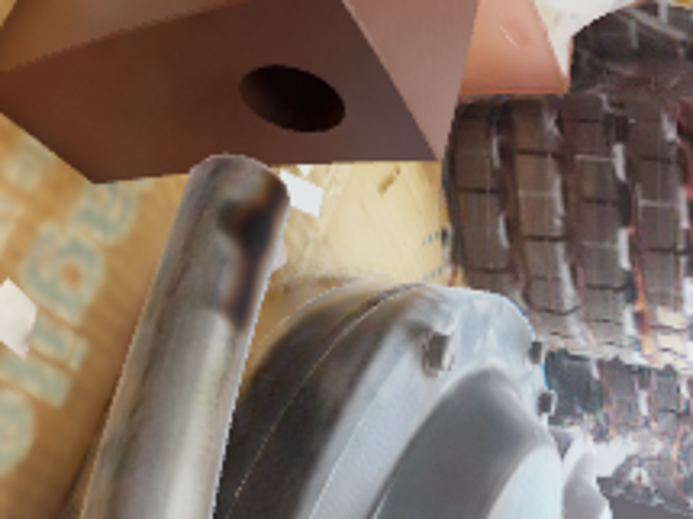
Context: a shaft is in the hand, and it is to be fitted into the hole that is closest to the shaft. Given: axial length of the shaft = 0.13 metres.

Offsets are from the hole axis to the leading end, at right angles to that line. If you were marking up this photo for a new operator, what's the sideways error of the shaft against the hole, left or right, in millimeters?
Left, 2.6 mm
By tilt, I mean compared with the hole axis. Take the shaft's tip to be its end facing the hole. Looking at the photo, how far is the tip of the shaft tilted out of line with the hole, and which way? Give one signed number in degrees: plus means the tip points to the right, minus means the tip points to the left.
-5.0°
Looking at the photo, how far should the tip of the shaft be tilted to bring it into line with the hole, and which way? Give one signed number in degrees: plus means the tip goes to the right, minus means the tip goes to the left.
5.0°
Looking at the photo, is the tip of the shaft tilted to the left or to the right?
To the left.
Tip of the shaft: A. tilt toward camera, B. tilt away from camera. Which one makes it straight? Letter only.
A
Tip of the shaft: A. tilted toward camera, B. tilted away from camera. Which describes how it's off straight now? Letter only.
B
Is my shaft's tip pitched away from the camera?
Yes.
